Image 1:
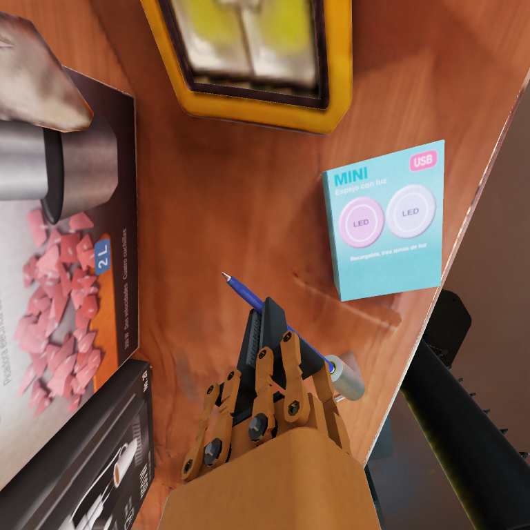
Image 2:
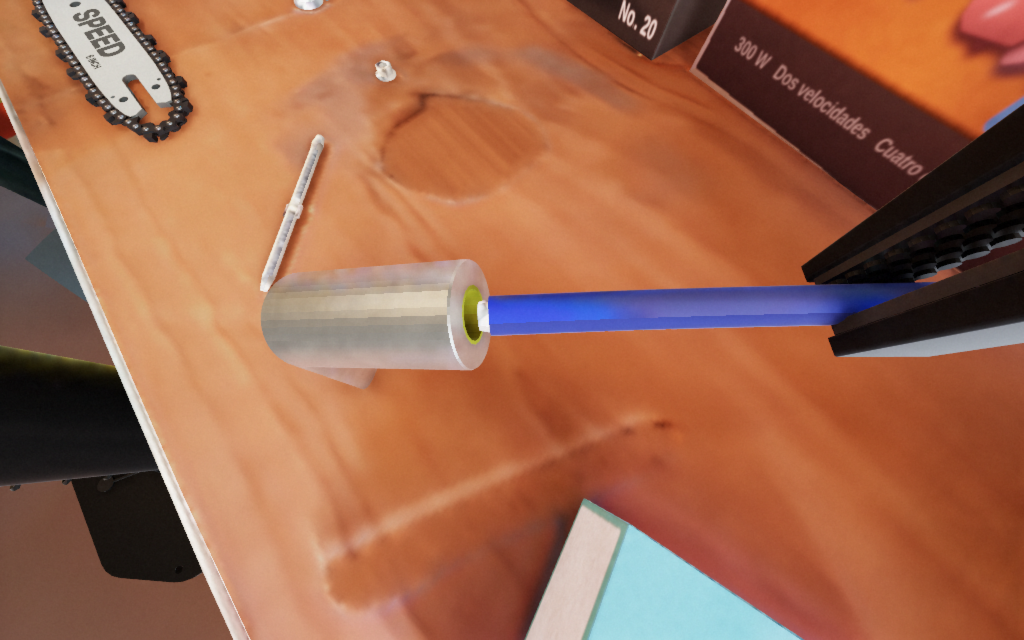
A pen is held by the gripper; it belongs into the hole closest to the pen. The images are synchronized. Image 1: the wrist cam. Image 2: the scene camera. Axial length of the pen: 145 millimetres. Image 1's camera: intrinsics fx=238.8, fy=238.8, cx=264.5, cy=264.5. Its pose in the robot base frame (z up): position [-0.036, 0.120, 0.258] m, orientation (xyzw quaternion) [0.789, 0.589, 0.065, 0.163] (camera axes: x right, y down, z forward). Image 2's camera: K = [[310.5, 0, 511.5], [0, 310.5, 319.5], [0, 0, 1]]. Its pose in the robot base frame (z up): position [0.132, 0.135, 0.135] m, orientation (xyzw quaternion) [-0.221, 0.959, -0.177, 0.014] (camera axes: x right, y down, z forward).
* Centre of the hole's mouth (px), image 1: (329, 367)
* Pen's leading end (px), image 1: (331, 369)
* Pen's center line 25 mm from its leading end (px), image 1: (315, 355)
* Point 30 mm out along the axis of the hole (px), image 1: (314, 354)
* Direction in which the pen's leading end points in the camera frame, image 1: [0.70, 0.67, 0.26]
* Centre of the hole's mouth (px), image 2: (474, 314)
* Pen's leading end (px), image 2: (479, 316)
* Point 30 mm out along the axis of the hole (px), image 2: (596, 311)
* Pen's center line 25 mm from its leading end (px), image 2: (586, 312)
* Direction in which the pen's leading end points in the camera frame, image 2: [-1.00, 0.03, 0.02]
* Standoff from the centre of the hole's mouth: 3.4 mm
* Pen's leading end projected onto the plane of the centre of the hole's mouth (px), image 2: (465, 316)
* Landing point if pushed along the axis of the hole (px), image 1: (333, 371)

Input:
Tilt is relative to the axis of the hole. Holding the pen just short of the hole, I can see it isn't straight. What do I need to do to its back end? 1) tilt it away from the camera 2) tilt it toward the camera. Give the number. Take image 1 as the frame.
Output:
2

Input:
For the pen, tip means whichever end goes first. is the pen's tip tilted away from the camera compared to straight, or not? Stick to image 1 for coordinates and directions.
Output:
no

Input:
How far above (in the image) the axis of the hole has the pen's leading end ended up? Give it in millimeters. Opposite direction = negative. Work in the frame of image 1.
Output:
-0.2

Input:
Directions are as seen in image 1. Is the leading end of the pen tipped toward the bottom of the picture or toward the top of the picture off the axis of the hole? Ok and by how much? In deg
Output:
Down, 1 deg

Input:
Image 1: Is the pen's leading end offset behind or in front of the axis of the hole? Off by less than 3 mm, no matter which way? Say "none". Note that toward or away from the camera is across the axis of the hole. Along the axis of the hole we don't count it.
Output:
In front

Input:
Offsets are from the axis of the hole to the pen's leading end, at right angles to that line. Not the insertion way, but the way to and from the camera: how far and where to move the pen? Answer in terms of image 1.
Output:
5.5 mm farther from the camera
